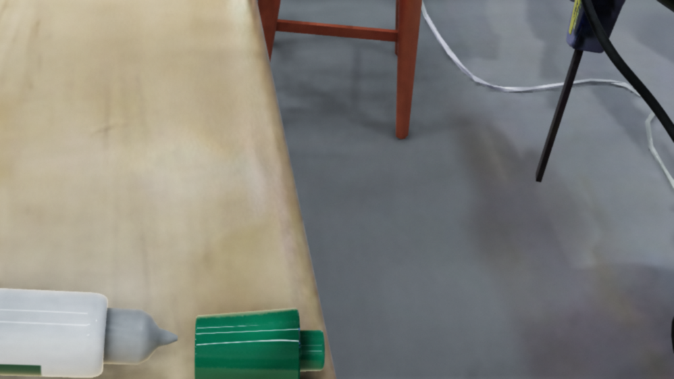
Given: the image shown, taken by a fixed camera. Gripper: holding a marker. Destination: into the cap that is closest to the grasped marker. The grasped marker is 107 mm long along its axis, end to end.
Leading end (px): (177, 338)
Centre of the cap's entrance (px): (195, 351)
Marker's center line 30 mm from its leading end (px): (30, 332)
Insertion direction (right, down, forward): [0.99, 0.01, 0.11]
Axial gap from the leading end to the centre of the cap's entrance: 3.9 mm
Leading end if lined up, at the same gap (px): (177, 351)
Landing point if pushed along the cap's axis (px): (195, 338)
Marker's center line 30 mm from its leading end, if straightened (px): (32, 339)
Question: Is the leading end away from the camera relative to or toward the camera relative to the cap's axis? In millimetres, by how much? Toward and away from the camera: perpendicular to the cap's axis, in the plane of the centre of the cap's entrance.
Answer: Unclear from this view: somewhere between 14.0 mm toward and 12.0 mm away. I'd look again from closer, or from another side.
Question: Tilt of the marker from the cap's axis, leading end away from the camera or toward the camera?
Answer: Away
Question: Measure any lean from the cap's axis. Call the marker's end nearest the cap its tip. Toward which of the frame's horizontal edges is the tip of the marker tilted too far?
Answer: Toward the bottom edge
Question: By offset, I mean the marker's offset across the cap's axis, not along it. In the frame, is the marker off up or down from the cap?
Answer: up
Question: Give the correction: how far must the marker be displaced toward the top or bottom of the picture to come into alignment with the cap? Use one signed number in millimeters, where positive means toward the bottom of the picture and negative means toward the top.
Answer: +2.8 mm
